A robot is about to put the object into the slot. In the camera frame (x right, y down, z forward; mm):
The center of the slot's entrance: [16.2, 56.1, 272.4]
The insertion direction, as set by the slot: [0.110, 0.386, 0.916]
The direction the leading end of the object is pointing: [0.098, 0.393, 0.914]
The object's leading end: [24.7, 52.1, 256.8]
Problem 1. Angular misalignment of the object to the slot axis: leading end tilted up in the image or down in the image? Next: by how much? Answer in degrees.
Down, 0.4 degrees
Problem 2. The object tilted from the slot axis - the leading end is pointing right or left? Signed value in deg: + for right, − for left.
-0.7
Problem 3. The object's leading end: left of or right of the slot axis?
Right
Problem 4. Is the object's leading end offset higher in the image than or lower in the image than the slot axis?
Lower
